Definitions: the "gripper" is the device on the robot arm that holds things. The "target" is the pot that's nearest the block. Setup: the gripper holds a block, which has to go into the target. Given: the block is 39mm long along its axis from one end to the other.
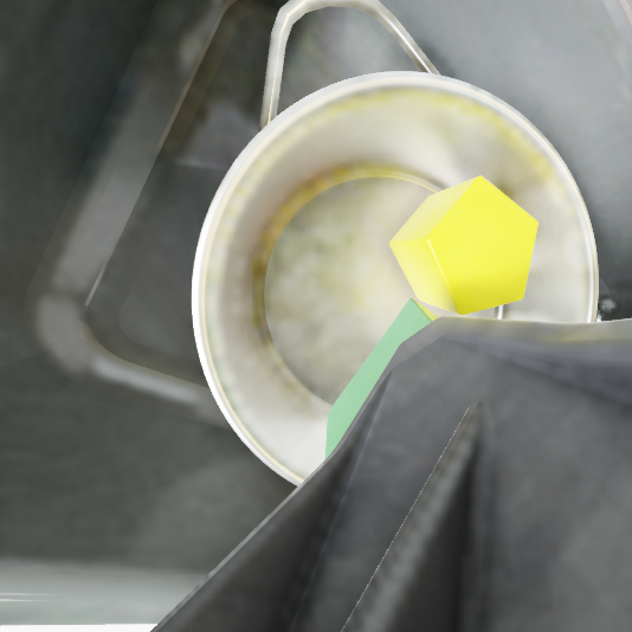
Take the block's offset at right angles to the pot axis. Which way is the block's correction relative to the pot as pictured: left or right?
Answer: Right

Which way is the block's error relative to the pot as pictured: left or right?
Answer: Left

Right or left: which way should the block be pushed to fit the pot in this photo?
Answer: It should be pushed to the right.

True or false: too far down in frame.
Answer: True

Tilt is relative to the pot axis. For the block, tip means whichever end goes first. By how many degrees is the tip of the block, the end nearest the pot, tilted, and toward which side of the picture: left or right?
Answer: 8° to the right

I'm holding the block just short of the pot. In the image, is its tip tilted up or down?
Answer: Up

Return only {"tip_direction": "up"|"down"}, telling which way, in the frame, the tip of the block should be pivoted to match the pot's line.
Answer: {"tip_direction": "down"}

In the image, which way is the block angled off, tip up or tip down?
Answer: Tip up
